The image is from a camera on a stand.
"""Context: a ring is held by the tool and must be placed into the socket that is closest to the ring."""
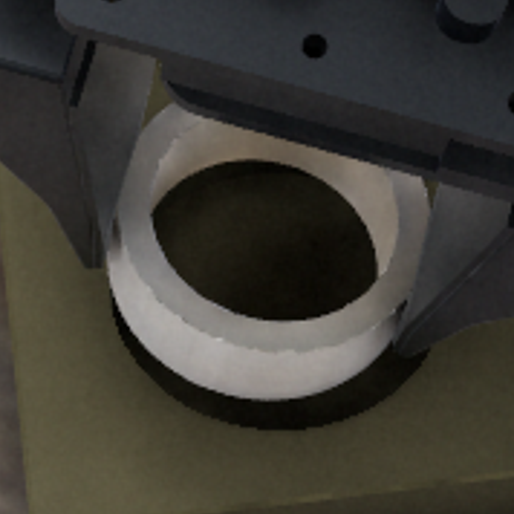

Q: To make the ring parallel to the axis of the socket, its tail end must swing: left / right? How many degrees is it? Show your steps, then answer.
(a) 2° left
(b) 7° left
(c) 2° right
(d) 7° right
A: Lower end at (259, 262)
10 mm back along its center line: (269, 228)
If it were straight, that would be at (260, 225)
The difference has a component of 9.1 px right
At about 7.52 px/mm, that's 9.1 / 7.52 = 1.2 mm
Its tail end leans asin(1.2 / 10) = 7° that way, so its lower end points left
Answer: b
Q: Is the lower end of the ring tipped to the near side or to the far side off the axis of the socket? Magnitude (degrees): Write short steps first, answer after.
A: If it were straight, the ring would be seen about 30° from end-on
It's seen about 29° from end-on
Its tail end leans 30 - 29 = 1° to the near side, so its lower end points to the far side
Answer: far side, 1°
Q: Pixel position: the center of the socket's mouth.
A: (277, 279)
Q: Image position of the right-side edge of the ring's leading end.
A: (410, 278)
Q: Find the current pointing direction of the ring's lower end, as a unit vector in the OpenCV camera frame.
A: [-0.10, 0.49, 0.87]
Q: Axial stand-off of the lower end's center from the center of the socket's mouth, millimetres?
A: 4.1 mm
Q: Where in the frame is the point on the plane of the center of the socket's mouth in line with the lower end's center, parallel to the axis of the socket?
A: (258, 277)
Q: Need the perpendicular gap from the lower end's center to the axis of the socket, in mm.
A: 2.6 mm
